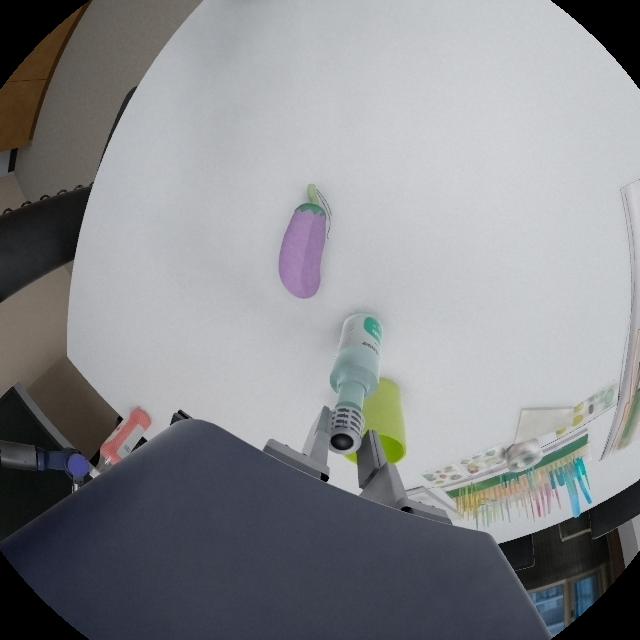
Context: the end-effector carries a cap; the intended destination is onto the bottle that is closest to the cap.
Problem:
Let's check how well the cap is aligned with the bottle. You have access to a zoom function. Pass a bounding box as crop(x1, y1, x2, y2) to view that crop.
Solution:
crop(300, 360, 400, 460)
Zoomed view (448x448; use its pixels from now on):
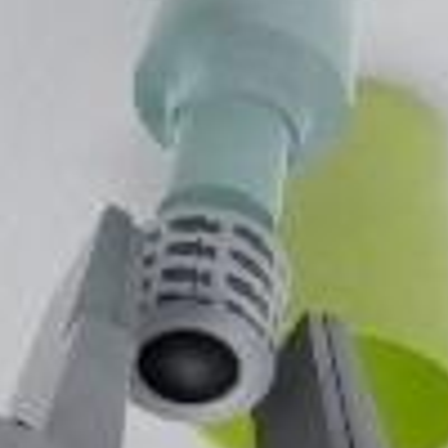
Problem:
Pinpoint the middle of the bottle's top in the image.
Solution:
[216, 225]
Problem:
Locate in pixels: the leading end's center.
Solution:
[204, 274]
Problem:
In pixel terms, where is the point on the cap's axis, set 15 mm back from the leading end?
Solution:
[195, 332]
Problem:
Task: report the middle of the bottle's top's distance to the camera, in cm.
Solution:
20.4 cm
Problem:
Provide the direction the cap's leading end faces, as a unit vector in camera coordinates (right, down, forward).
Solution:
[0.18, -0.28, 0.94]
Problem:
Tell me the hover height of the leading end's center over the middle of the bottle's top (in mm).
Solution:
7.9
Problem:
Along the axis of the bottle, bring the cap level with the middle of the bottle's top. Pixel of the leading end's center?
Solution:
[212, 238]
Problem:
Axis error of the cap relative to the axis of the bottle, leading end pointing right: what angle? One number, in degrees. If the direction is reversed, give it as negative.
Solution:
-1
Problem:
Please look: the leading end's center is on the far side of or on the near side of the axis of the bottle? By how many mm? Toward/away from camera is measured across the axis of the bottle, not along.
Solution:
3.4 mm to the far side
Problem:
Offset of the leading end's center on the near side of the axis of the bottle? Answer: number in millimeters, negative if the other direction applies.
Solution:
-3.4
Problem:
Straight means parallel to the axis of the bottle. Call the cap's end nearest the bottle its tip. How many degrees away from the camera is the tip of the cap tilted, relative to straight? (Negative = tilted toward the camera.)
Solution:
14°
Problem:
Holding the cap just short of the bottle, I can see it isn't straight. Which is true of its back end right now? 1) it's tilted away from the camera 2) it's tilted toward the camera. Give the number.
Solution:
2
